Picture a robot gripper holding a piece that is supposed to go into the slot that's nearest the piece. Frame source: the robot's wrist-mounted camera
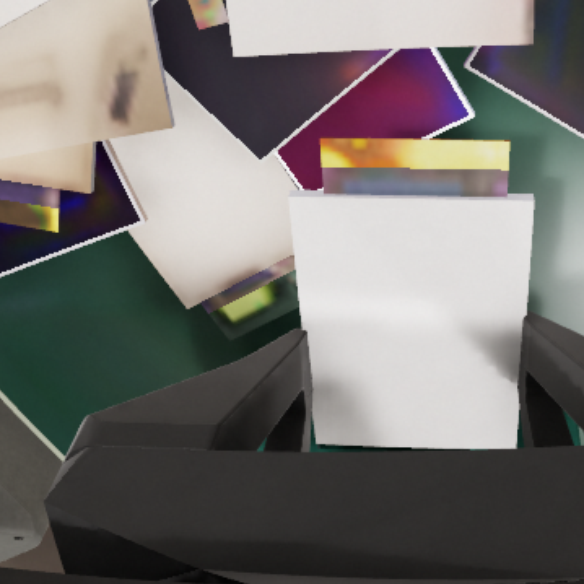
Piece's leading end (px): (415, 443)
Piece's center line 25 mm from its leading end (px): (414, 358)
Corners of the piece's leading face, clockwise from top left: (320, 435), (513, 442), (513, 450), (318, 444)
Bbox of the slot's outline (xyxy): [316, 436, 516, 449]
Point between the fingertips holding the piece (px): (413, 347)
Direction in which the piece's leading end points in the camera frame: [-0.02, 0.86, 0.52]
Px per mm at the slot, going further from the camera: 3.7
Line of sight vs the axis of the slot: 33 degrees
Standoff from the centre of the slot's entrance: 4 mm
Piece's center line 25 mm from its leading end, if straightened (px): (413, 376)
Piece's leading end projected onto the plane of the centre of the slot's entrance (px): (416, 453)

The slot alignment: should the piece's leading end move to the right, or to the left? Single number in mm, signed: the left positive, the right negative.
0

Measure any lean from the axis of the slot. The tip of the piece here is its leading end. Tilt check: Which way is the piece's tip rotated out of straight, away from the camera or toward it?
The tip is rotated 11° toward the camera.

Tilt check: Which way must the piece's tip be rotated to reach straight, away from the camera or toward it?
The tip must be rotated 11° away from the camera.

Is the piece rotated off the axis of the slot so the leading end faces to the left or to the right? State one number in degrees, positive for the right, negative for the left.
-1

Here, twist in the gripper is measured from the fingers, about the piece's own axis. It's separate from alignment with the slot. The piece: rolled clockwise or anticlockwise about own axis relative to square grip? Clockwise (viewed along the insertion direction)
Clockwise

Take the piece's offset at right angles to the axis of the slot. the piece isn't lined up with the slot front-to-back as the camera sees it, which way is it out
forward, toward the camera

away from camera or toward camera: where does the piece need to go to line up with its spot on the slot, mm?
away from camera, 3 mm

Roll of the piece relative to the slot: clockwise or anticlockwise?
Clockwise
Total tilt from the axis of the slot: 11 degrees
